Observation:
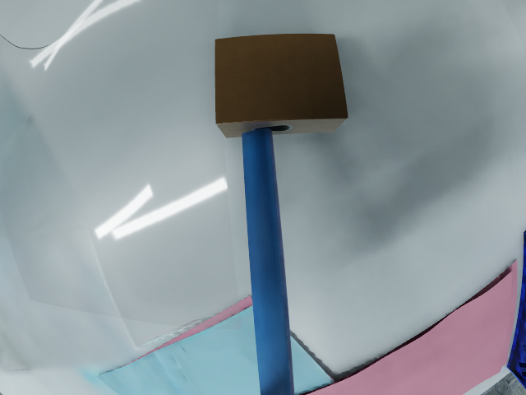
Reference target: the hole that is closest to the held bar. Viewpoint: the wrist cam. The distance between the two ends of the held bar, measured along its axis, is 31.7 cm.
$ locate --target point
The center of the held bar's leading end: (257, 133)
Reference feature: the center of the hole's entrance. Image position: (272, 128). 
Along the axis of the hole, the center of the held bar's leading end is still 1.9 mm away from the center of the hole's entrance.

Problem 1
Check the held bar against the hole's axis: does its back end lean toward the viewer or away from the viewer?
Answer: Toward
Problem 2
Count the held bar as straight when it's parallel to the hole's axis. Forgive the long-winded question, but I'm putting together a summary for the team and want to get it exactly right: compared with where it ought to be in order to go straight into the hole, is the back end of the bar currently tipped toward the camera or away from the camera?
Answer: Toward
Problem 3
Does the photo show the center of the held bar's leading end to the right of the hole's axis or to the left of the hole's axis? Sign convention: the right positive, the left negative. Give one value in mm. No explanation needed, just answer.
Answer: -6.7
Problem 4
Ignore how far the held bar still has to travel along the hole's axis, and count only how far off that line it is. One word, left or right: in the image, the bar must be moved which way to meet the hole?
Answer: right
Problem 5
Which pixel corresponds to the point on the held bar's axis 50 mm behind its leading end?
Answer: (266, 251)
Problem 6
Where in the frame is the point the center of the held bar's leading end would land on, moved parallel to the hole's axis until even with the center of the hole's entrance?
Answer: (256, 129)
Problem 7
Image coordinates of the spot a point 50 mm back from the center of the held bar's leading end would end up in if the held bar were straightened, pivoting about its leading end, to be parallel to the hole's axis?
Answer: (263, 249)
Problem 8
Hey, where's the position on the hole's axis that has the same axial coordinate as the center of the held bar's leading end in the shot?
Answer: (272, 133)
